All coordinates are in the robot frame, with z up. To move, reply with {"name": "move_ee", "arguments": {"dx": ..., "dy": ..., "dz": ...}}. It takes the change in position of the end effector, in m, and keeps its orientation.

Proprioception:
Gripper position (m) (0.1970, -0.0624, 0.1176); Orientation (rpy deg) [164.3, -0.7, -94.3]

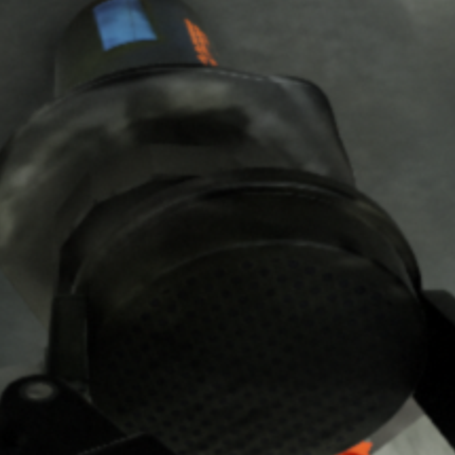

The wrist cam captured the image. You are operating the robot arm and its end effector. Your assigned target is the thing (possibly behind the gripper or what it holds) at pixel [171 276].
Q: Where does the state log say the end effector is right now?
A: (0.1970, -0.0624, 0.1176)

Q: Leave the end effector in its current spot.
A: {"name": "move_ee", "arguments": {"dx": 0.0000, "dy": 0.0000, "dz": 0.0000}}
